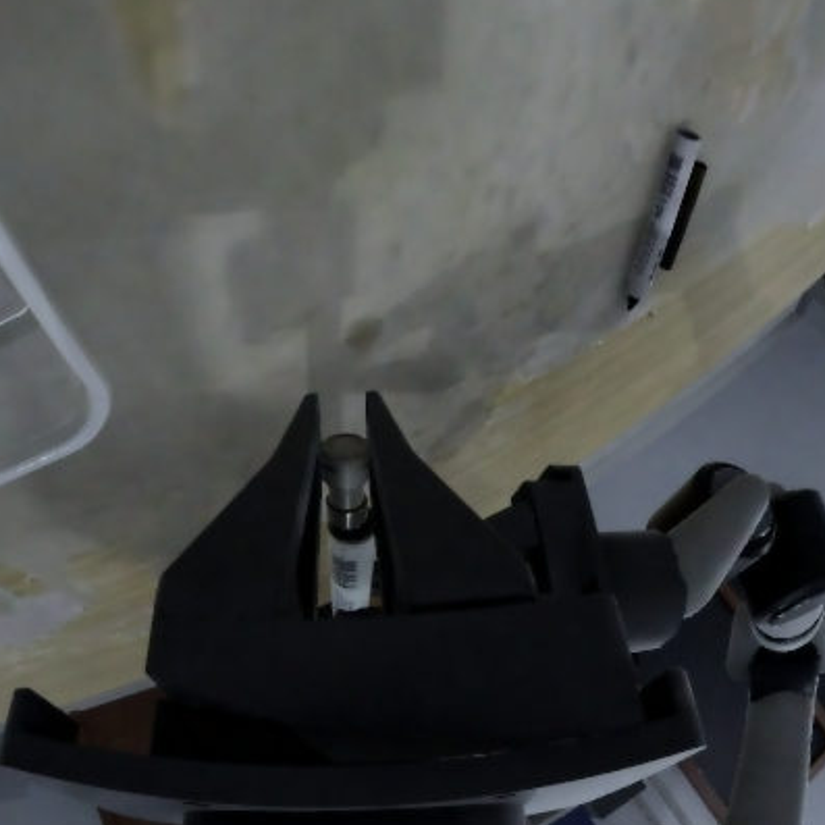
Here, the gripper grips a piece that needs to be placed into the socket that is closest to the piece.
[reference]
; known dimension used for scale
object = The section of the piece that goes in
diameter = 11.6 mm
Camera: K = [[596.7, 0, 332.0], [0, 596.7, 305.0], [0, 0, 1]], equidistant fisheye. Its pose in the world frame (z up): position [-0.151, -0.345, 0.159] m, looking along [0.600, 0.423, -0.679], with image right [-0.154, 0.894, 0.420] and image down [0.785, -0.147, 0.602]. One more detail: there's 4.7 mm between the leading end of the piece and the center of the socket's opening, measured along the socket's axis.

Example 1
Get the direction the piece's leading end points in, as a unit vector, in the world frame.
[0.94, 0.04, 0.33]
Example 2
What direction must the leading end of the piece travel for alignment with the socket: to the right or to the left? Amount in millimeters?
2 mm right
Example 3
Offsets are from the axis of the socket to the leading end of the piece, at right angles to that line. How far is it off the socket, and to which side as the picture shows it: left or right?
2 mm to the left
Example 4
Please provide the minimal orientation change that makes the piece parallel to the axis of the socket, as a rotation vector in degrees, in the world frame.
[-4, 19, 8]
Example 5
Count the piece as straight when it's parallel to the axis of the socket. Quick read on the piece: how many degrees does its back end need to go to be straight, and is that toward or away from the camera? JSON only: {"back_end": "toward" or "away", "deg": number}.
{"back_end": "toward", "deg": 21}
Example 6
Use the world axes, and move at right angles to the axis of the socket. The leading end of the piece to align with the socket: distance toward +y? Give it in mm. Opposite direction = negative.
2
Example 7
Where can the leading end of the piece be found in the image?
[347, 515]
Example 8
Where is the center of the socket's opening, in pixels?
[352, 522]
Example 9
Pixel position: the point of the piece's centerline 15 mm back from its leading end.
[345, 474]
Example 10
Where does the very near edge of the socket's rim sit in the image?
[352, 540]
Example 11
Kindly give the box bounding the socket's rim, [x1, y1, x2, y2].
[331, 504, 373, 540]
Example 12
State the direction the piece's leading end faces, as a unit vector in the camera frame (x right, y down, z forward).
[0.03, 0.93, 0.36]
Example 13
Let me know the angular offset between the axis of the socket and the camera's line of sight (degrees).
27
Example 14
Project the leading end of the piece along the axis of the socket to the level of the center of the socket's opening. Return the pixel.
[347, 523]
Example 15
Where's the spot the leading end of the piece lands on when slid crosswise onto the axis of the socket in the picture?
[352, 514]
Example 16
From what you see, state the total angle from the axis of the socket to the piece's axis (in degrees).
21
